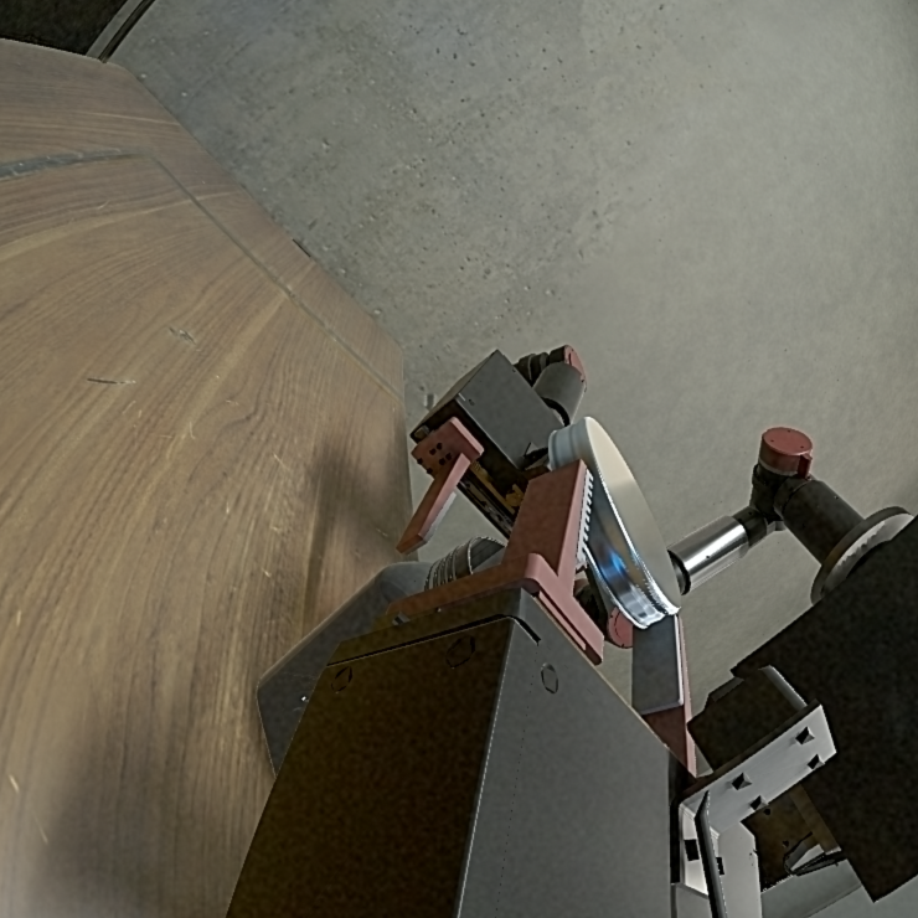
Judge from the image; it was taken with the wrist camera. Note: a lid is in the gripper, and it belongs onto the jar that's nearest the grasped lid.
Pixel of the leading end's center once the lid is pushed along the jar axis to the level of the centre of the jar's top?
(527, 586)
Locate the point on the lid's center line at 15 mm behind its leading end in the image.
(636, 513)
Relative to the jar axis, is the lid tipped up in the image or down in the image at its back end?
Down
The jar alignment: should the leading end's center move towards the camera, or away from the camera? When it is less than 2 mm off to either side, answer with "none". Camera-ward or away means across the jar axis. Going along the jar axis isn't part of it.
Towards
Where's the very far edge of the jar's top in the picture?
(558, 595)
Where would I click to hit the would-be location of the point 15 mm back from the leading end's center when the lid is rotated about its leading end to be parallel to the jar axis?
(632, 506)
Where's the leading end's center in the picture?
(601, 530)
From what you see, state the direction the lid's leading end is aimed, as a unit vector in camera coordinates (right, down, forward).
[-0.88, 0.43, 0.21]
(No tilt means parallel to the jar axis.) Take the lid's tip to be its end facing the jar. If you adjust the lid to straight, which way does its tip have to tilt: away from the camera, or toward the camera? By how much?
Toward the camera, 4.2 degrees
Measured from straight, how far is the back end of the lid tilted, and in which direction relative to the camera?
4.2°, toward the camera
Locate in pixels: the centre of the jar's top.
(537, 614)
